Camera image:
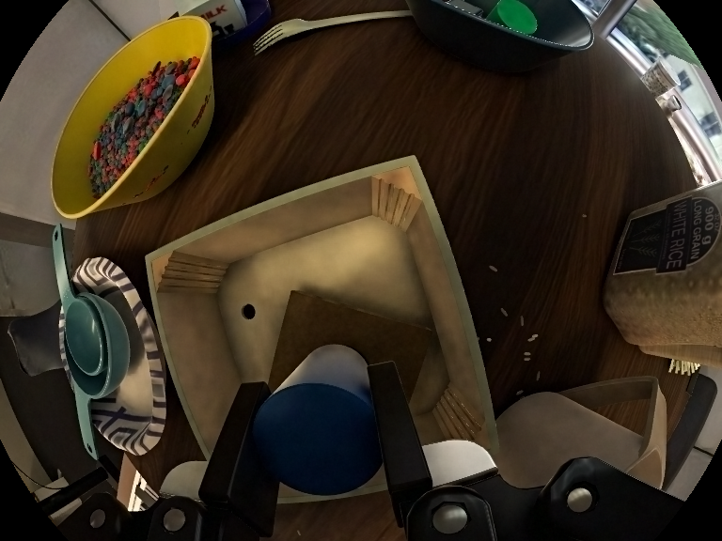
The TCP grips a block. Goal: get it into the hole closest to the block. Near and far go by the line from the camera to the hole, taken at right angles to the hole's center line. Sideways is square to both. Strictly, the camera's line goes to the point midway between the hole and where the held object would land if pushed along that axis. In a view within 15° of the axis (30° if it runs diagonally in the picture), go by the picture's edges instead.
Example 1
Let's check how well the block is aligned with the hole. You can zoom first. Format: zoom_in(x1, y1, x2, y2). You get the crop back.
zoom_in(200, 290, 420, 510)
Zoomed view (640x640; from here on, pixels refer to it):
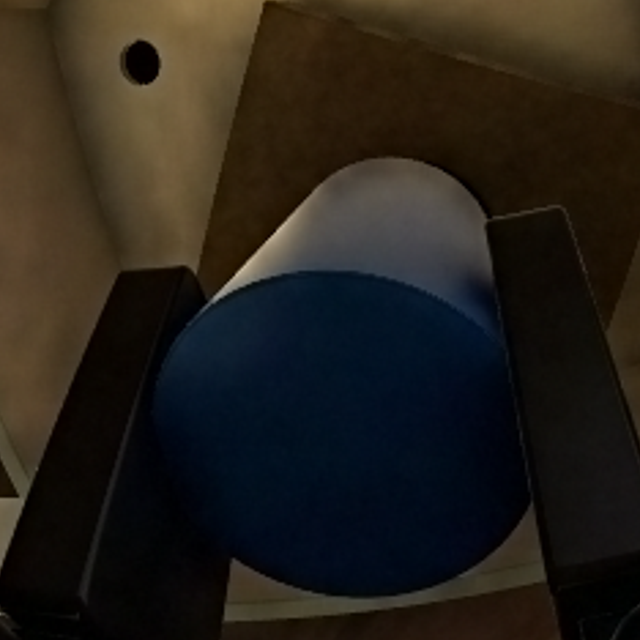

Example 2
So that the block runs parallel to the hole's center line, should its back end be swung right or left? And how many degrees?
left, 3°

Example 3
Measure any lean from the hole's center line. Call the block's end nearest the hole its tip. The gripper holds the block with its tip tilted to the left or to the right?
The tip is tilted to the left.

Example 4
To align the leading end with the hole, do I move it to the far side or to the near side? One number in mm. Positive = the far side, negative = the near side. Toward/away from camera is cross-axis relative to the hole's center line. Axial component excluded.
6

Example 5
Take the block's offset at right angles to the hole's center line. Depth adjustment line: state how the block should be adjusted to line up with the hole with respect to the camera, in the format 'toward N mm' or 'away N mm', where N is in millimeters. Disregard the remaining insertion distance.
away 6 mm

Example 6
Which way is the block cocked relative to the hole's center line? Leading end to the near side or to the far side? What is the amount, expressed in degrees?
far side, 4°

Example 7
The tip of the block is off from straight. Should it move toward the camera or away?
toward

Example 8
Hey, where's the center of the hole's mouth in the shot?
(406, 246)

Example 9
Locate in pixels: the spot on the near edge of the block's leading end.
(430, 164)

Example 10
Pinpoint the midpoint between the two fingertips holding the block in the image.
(360, 321)

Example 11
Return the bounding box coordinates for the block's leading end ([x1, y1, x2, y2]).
[292, 157, 494, 349]

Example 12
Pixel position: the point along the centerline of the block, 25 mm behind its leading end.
(378, 311)

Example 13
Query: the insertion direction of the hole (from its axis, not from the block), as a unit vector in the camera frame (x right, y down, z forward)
[0.04, 0.08, 1.00]

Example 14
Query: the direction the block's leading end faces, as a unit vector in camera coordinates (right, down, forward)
[-0.03, 0.13, 0.99]

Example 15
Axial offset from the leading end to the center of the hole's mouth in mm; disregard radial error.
25 mm

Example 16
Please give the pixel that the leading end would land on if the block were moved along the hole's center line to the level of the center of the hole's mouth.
(411, 213)

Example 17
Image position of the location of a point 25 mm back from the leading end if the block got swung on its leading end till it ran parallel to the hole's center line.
(363, 320)

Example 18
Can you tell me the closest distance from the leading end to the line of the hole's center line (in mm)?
6 mm
